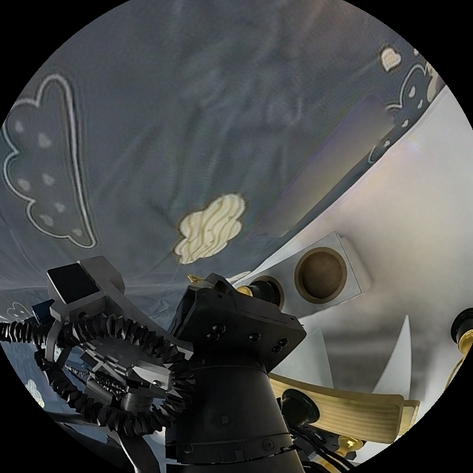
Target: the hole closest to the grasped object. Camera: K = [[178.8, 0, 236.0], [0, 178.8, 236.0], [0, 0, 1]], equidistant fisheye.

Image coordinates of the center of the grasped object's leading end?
[258, 298]
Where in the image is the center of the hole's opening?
[263, 299]
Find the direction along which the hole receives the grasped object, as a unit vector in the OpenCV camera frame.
[0.70, 0.29, 0.65]
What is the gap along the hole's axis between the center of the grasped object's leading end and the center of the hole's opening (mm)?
3.4 mm
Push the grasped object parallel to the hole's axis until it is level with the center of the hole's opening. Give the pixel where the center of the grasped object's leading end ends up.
[260, 298]
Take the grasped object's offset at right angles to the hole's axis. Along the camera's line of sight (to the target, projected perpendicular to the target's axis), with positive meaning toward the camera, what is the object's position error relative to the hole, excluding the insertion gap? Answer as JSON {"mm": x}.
{"mm": -4.2}
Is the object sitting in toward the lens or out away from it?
out
